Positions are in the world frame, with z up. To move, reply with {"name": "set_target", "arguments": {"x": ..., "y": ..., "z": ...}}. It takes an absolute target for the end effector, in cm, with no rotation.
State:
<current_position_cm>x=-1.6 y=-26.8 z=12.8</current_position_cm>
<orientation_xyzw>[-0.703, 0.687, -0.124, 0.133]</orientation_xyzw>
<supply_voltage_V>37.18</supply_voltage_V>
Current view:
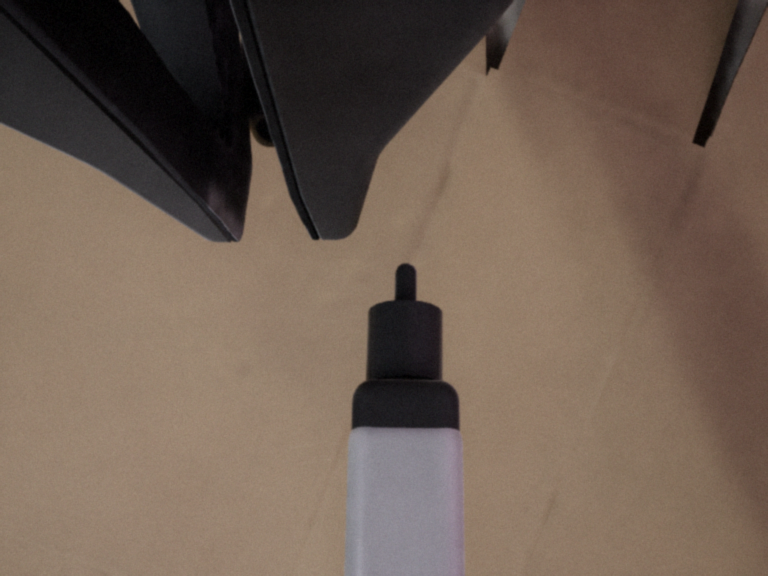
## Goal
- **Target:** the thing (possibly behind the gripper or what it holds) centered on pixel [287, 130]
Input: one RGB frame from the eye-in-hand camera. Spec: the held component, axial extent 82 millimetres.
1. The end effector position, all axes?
x=-1.6 y=-26.8 z=12.8
